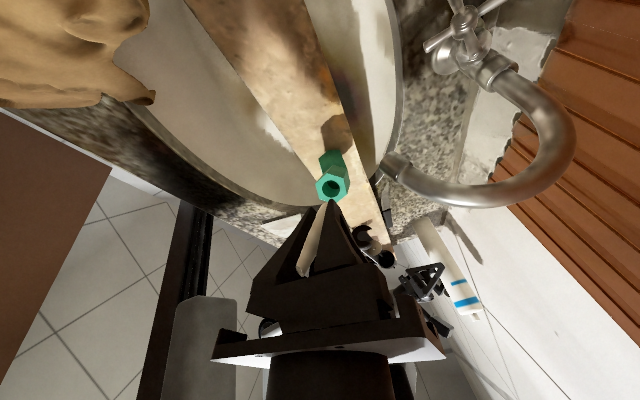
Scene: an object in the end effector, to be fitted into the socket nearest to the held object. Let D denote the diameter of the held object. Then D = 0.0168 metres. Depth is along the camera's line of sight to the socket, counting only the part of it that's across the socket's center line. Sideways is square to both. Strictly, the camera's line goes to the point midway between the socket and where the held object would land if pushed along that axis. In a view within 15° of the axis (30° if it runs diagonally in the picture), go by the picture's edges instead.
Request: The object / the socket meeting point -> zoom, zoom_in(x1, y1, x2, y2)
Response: zoom_in(280, 120, 400, 240)
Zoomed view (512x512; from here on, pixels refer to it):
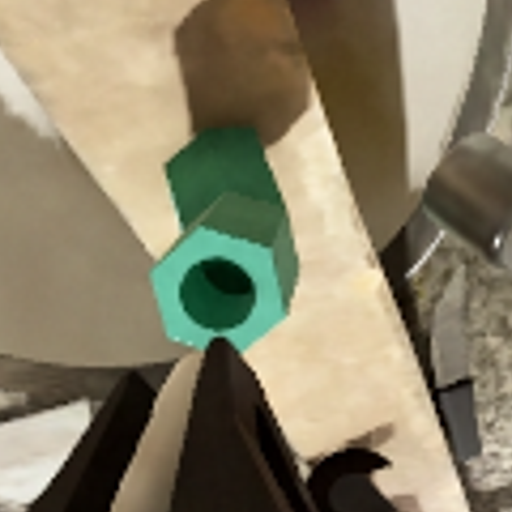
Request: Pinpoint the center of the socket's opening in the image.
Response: (217, 294)
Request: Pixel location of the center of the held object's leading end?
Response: (210, 388)
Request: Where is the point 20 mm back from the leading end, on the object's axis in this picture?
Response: (189, 430)
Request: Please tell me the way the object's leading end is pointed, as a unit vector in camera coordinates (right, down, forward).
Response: [0.23, -0.34, 0.91]
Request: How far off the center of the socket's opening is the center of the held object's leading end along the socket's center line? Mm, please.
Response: Unclear from this far: roughly 24 to 46 mm. A closer look would help.
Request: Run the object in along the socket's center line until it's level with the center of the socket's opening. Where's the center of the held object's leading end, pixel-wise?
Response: (235, 330)
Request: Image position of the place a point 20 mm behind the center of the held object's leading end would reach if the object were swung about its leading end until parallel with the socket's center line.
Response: (191, 432)
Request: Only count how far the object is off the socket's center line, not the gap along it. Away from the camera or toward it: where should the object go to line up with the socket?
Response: Toward it
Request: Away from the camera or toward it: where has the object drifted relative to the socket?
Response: Away from it
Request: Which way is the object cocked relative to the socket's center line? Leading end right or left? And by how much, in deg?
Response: right, 1°
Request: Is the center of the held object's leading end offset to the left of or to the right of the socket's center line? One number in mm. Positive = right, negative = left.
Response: 7.6
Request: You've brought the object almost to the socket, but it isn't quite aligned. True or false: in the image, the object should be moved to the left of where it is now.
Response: True
